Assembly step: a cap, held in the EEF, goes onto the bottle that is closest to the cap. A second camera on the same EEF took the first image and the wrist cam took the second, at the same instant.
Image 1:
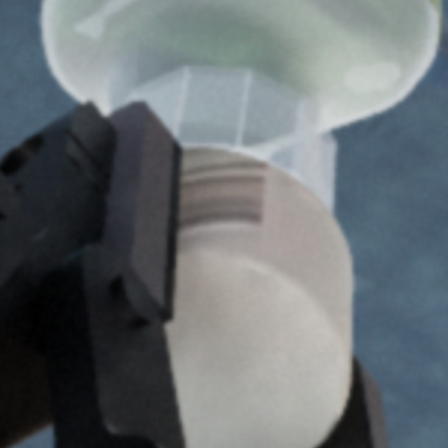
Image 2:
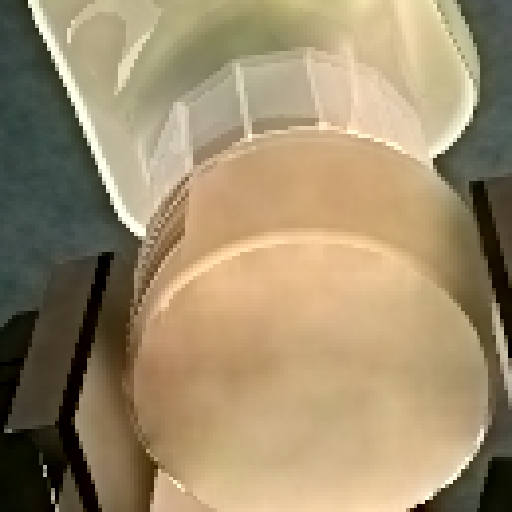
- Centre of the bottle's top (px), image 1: (207, 239)
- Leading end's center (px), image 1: (200, 278)
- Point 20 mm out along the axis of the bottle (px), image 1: (189, 353)
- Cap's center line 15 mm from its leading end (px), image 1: (190, 353)
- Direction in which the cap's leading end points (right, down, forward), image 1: [0.07, -0.62, 0.78]
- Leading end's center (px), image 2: (312, 288)
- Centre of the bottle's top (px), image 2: (303, 248)
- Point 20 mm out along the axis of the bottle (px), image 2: (325, 362)
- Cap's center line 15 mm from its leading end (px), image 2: (311, 366)
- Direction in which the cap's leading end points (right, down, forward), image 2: [0.04, -0.49, 0.87]
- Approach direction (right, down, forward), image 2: [-0.09, -0.57, 0.82]
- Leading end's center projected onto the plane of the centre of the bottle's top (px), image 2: (305, 250)
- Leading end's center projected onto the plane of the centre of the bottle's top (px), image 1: (206, 240)
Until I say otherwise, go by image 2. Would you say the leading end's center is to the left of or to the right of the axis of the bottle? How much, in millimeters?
Right, 0.2 mm
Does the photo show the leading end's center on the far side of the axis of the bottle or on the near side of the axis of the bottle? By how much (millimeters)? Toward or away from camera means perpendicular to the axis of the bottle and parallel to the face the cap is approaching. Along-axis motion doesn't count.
Far side, 0.3 mm
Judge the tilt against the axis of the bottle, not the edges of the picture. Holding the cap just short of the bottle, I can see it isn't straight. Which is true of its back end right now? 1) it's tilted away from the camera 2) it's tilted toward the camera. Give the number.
2
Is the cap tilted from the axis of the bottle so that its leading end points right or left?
Right
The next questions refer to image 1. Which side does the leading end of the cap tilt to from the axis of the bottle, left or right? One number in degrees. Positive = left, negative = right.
1
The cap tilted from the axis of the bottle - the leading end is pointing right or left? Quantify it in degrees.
Left, 1°
